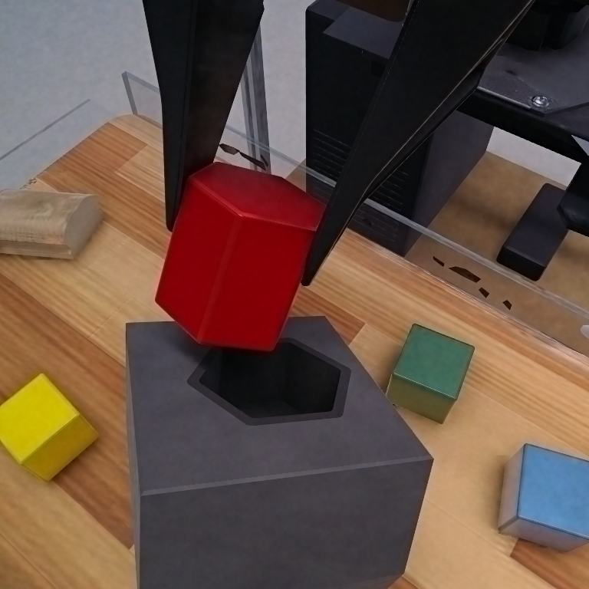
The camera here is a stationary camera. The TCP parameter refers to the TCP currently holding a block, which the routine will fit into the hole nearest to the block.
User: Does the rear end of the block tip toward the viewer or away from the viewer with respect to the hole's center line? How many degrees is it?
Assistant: Toward, 5.0 degrees
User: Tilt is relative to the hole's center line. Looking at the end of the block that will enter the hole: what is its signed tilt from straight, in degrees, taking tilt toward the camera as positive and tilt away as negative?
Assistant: -5.0°
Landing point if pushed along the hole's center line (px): (220, 359)
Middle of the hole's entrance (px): (273, 376)
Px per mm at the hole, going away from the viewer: 1.7
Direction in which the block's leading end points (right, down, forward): [-0.33, 0.83, 0.45]
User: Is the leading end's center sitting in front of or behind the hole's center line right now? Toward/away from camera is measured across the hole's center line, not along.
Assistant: Behind
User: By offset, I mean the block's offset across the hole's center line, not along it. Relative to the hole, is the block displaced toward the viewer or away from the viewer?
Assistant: Away from the viewer
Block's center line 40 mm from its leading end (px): (263, 192)
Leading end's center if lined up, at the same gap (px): (278, 327)
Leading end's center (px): (224, 312)
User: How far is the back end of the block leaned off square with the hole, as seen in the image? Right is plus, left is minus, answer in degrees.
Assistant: 12.6°
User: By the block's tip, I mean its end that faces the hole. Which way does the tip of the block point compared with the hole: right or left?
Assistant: Left
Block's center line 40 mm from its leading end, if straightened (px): (233, 182)
